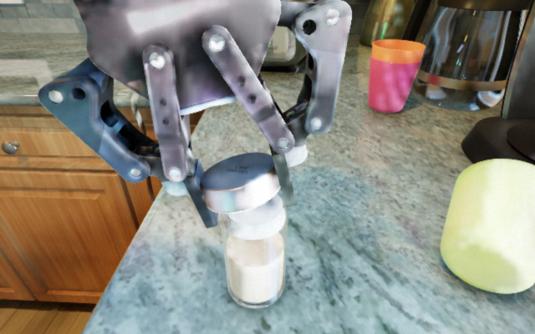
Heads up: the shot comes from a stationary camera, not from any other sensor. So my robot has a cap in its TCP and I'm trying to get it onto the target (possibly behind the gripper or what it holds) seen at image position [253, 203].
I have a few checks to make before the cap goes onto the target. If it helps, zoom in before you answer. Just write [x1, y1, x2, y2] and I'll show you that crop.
[170, 120, 340, 290]
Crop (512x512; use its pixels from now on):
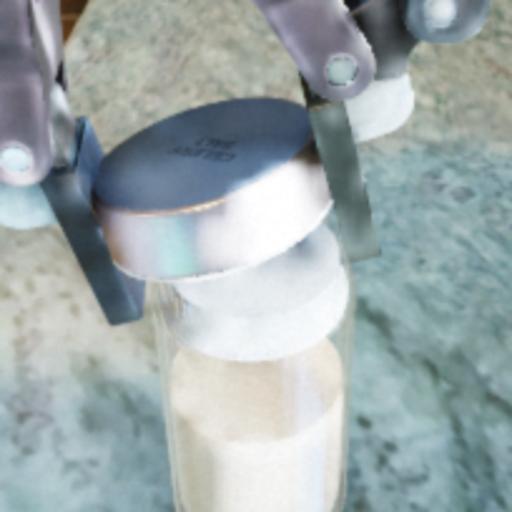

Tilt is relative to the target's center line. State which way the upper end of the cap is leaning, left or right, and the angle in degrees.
Left, 13 degrees

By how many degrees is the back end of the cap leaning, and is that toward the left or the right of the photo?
13°, toward the left.

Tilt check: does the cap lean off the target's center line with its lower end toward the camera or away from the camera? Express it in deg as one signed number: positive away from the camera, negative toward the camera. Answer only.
-8

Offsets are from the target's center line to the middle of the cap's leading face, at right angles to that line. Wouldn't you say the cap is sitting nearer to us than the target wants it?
Yes
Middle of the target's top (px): x=252, y=250
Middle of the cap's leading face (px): x=222, y=213
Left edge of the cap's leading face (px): x=109, y=242
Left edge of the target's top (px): x=155, y=255
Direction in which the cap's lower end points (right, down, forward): [0.23, 0.87, 0.43]
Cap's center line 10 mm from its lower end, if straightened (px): x=219, y=171
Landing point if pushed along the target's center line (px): x=225, y=269
